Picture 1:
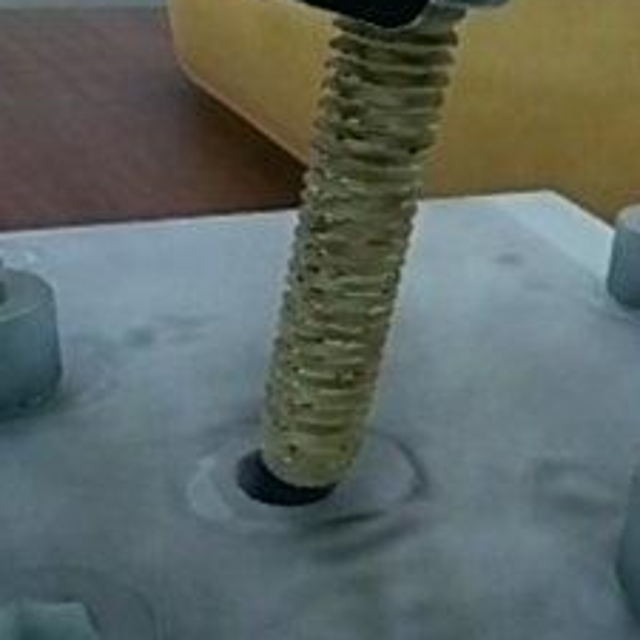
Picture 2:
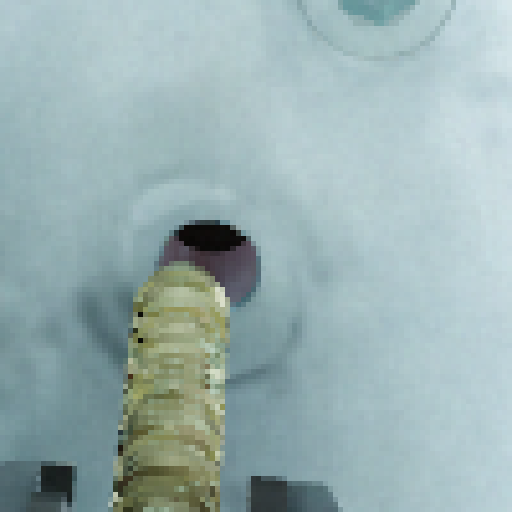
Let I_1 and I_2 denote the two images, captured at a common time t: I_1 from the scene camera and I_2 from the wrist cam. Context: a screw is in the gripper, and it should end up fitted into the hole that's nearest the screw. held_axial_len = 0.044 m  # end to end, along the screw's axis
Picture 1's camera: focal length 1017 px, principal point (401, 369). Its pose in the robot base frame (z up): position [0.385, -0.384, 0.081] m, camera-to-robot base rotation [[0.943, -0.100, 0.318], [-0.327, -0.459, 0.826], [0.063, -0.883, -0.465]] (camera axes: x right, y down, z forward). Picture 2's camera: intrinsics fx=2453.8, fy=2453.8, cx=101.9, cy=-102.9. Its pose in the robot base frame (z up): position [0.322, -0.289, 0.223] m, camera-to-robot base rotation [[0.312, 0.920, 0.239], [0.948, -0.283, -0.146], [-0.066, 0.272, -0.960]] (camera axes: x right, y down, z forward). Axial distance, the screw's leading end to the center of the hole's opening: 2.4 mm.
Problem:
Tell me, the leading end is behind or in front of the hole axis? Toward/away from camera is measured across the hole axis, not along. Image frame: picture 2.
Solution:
Behind
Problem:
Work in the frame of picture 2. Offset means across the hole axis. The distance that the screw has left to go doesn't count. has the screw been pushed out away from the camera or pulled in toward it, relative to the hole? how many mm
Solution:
pushed out away from the camera, 2 mm
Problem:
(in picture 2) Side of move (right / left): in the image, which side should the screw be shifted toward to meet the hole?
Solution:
Right
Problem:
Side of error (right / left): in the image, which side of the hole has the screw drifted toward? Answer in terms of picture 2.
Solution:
Left
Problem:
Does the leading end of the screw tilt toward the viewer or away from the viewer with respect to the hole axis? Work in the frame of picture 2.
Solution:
Toward
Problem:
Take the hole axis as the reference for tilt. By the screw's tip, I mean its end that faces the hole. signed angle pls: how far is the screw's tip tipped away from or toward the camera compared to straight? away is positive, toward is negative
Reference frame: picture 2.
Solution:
-9°
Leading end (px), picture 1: (305, 465)
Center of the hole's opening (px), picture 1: (288, 474)
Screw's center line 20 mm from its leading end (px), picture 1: (357, 222)
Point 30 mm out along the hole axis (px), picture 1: (293, 91)
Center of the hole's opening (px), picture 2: (208, 267)
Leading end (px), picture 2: (180, 295)
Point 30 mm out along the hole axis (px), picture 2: (198, 443)
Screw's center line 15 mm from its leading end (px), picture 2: (171, 405)
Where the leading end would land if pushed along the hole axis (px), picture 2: (181, 283)
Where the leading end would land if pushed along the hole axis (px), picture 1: (305, 491)
